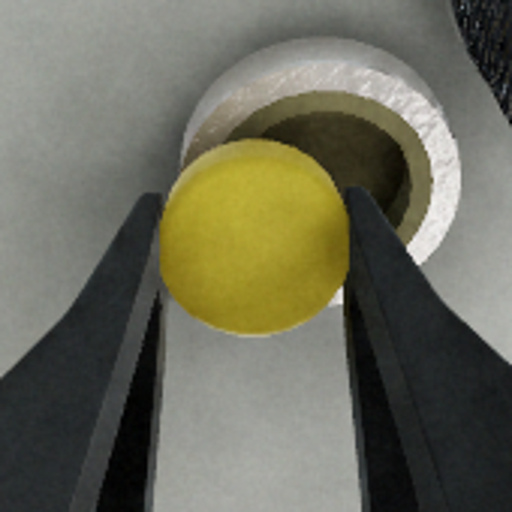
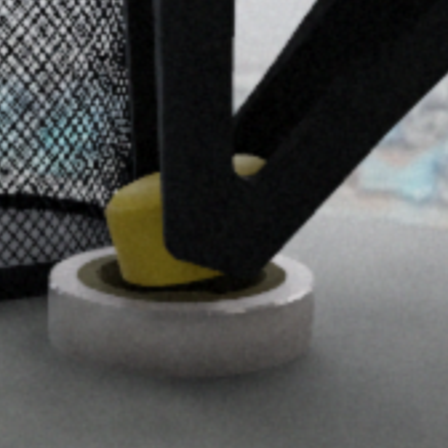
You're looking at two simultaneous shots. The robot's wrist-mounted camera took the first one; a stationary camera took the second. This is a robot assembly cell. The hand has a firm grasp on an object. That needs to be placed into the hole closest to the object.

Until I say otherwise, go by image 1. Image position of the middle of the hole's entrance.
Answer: (321, 194)
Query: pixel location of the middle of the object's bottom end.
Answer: (254, 227)
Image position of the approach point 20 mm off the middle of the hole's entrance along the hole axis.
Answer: (330, 261)
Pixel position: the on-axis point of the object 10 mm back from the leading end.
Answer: (254, 246)
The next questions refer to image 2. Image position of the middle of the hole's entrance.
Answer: (181, 272)
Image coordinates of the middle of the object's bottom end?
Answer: (206, 252)
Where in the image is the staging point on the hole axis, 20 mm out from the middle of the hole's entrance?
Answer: (182, 161)
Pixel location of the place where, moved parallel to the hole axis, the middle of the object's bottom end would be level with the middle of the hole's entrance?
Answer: (205, 288)
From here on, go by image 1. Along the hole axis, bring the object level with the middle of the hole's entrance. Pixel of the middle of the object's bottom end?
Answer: (254, 207)
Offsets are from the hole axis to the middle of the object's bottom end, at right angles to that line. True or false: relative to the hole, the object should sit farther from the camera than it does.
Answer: False
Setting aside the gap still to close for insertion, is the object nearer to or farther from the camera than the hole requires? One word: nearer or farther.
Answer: farther
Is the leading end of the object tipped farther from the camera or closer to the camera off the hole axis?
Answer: farther
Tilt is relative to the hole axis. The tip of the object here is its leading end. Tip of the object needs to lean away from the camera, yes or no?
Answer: No
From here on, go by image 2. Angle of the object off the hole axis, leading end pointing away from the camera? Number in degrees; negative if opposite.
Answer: 2
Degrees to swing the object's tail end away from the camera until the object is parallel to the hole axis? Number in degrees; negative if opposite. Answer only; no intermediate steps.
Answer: 2
